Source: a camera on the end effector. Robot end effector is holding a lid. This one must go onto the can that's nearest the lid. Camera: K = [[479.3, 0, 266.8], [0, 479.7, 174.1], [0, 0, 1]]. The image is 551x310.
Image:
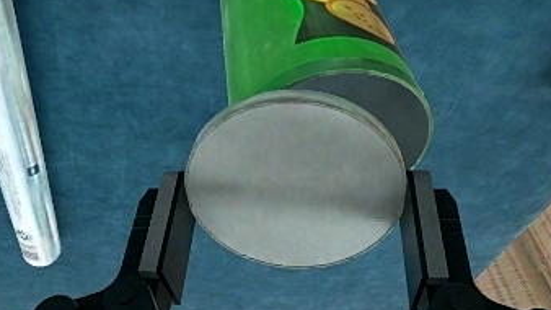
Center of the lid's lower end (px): (294, 183)
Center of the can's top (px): (332, 151)
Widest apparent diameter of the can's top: 207 px
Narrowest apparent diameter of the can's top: 136 px
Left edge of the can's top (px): (234, 173)
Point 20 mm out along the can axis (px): (344, 198)
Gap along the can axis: 0.0093 m
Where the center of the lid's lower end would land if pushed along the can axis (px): (290, 162)
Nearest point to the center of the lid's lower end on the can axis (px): (337, 172)
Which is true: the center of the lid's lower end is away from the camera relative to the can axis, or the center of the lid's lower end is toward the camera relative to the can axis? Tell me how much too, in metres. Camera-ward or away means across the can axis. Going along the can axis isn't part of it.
Away, 0.0006 m
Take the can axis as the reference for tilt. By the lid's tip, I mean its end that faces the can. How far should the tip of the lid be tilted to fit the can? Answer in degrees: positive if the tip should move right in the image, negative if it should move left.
-8°
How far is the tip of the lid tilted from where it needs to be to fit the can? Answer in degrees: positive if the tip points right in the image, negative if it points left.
+8°
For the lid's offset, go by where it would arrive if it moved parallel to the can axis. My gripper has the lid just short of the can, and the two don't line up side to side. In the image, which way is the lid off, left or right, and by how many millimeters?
Left, 14.4 mm
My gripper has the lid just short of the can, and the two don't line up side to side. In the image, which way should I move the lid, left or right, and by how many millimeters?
Right, 14.4 mm
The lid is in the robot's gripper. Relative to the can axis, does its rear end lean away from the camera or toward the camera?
Toward
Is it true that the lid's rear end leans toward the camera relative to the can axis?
Yes
